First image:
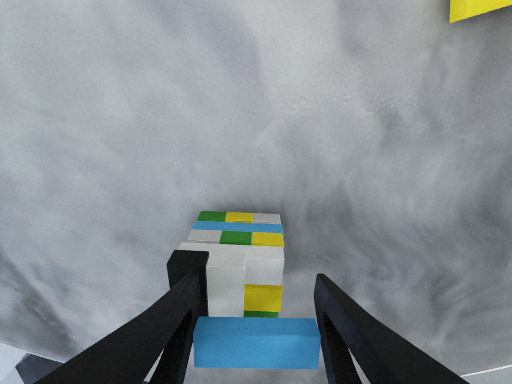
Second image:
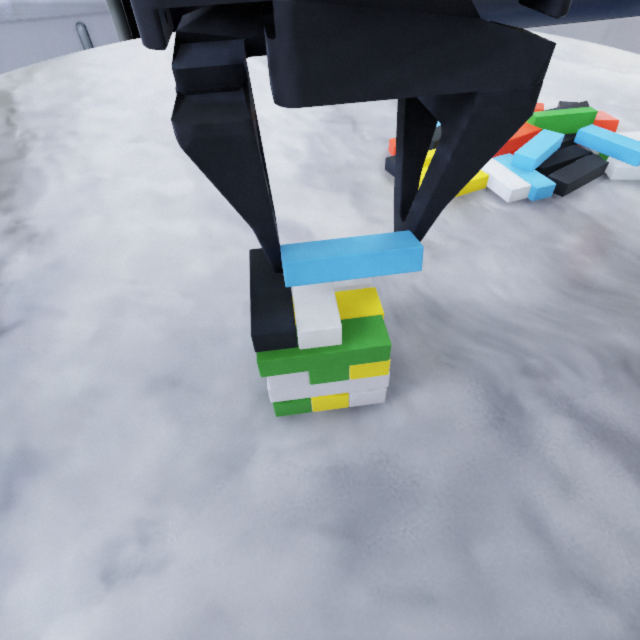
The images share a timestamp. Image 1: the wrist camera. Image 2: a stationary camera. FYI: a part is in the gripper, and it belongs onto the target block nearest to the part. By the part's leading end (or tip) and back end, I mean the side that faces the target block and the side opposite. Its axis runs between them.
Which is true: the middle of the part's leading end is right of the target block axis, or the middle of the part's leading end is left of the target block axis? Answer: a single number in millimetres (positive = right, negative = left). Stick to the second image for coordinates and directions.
-3
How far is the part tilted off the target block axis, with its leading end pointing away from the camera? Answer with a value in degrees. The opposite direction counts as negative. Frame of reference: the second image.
-13
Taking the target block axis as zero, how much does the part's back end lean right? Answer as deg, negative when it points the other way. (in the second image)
-2
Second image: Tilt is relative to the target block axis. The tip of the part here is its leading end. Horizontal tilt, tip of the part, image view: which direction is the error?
Right
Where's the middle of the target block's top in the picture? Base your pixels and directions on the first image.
(262, 300)
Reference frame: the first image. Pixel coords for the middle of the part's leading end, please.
(256, 332)
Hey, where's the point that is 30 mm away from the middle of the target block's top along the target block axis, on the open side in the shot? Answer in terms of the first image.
(263, 363)
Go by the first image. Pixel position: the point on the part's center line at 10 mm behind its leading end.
(256, 352)
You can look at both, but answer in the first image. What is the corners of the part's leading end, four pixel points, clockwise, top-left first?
(198, 315), (315, 317), (312, 349), (199, 347)
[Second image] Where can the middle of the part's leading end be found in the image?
(350, 269)
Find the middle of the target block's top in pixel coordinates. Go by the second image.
(356, 302)
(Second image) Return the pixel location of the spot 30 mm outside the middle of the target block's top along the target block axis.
(358, 242)
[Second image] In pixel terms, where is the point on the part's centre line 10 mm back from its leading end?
(350, 245)
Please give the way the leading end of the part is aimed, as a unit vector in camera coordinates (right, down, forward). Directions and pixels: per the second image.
[0.06, 0.83, 0.55]
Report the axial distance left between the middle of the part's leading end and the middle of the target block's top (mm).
18 mm
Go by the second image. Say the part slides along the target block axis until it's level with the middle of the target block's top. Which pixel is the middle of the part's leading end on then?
(349, 302)
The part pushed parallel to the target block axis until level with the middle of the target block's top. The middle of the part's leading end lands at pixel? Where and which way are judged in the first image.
(257, 300)
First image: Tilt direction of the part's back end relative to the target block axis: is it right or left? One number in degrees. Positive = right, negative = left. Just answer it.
+1
